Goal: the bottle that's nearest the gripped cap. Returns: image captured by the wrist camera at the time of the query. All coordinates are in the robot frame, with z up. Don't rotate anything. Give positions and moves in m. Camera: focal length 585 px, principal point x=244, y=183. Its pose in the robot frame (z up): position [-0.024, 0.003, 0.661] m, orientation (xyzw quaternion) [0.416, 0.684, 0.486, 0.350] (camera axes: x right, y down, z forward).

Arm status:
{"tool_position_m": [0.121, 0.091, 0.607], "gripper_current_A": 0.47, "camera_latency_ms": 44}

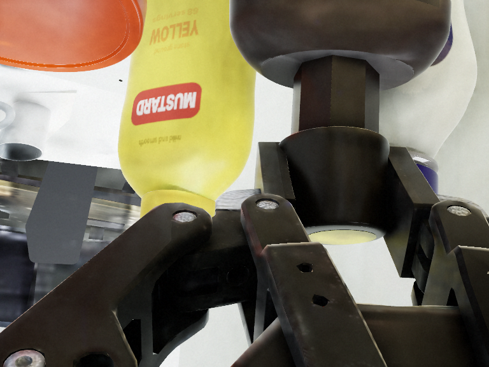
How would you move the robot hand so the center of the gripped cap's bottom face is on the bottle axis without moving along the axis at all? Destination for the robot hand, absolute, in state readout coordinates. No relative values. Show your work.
Now at [0.121, 0.091, 0.607]
Move by [0.005, 0.004, 0.000]
x: 0.121 + 0.005 = 0.126
y: 0.091 + 0.004 = 0.095
z: 0.607 + 0.000 = 0.607
So: [0.126, 0.095, 0.607]
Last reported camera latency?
44 ms
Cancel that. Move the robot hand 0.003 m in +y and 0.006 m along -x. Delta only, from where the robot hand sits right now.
[-0.006, 0.003, 0.000]
